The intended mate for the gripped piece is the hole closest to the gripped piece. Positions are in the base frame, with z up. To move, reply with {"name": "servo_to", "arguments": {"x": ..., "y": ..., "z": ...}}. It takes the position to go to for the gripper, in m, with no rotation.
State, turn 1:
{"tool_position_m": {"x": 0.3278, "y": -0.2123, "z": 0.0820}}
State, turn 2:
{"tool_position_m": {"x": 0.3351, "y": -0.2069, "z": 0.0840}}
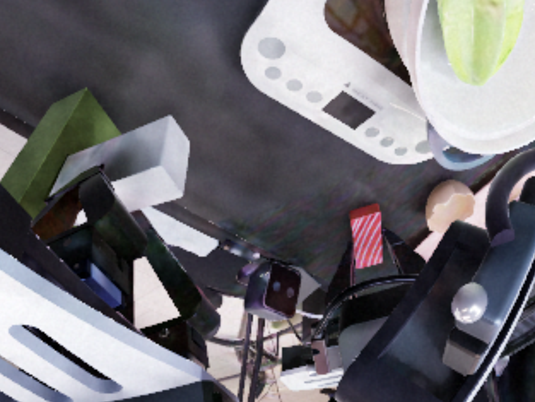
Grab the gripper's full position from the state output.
{"x": 0.3351, "y": -0.2069, "z": 0.0840}
